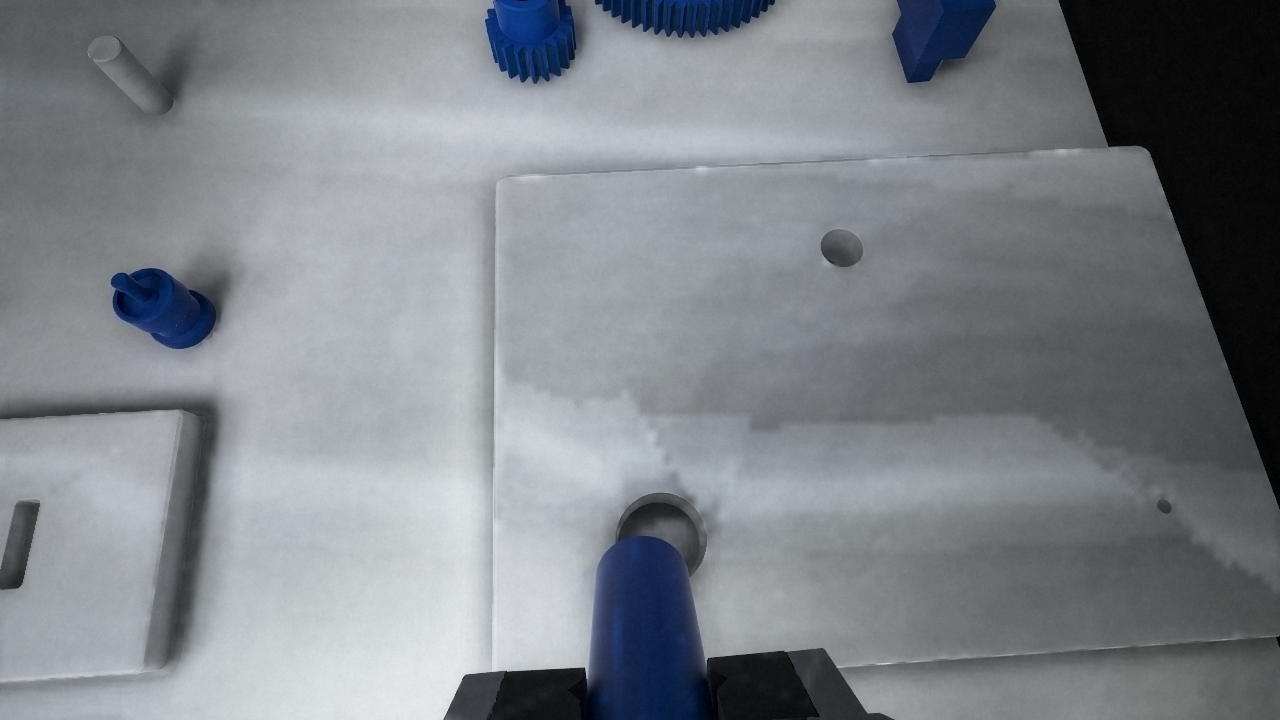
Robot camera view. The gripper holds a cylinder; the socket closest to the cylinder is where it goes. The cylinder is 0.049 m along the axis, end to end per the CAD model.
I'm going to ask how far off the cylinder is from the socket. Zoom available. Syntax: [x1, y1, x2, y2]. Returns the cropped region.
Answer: [430, 240, 910, 720]
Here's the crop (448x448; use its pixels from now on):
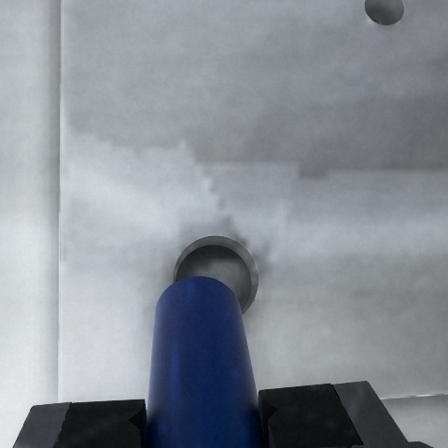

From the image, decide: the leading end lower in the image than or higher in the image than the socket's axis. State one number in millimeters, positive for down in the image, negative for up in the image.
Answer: 7.2

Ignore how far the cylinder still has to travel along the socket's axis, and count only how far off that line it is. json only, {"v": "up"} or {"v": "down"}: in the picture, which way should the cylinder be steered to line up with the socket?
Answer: {"v": "up"}

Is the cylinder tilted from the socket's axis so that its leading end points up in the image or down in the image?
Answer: up

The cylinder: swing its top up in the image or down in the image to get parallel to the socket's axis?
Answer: up

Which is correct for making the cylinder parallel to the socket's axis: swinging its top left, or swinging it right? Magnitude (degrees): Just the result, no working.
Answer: 1° left

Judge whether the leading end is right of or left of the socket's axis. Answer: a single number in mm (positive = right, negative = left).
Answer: -3.7

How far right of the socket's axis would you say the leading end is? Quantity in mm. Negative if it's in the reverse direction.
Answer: -3.7
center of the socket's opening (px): (215, 278)
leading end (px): (197, 315)
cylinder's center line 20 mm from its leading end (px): (201, 379)
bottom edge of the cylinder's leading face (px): (197, 355)
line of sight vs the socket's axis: 5°
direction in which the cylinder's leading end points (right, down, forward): [-0.03, -0.18, 0.98]
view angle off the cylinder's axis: 28°
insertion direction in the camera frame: [-0.01, 0.33, 0.94]
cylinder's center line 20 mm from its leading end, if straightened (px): (199, 312)
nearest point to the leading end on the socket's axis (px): (217, 275)
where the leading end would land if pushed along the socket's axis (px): (197, 316)
